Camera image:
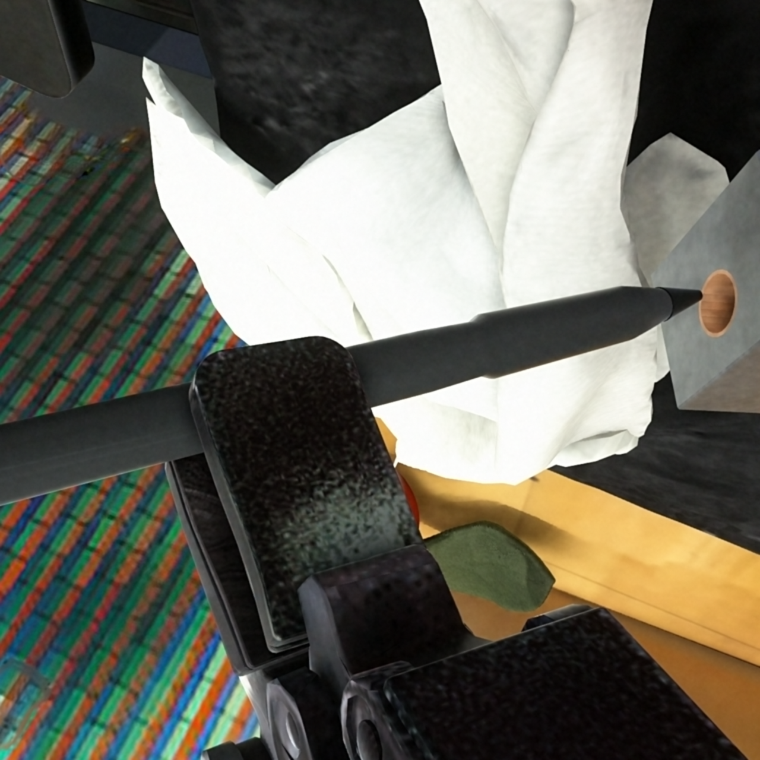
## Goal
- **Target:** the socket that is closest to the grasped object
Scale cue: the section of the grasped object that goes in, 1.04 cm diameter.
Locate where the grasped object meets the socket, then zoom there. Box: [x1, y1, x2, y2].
[430, 150, 760, 480]
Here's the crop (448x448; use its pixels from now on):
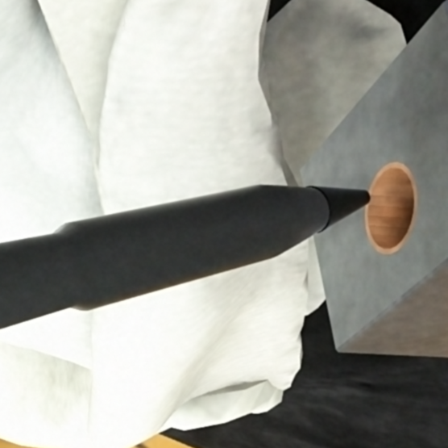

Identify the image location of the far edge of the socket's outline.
(368,206)

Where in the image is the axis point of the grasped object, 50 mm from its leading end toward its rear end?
(70,268)

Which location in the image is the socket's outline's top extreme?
(395,167)

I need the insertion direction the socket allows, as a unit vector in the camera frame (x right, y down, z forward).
[0.98, 0.05, 0.17]

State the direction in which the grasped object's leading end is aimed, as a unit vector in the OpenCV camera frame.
[0.87, -0.22, 0.43]

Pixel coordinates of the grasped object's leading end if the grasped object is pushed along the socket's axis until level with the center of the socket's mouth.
(417,201)

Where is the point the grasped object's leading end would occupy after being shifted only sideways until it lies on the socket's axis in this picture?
(338,204)

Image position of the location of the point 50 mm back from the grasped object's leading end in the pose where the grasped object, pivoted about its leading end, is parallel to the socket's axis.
(17,172)

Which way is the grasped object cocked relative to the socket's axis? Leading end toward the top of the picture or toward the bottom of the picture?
Up

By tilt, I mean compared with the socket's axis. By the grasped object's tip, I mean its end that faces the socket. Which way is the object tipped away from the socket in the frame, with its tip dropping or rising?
rising

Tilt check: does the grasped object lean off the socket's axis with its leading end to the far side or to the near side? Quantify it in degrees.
Far side, 18 deg

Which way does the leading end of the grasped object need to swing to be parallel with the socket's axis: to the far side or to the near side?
Near side

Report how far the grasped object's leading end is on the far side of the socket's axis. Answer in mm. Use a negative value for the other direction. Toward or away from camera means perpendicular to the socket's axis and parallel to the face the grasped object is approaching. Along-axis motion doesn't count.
-6.7
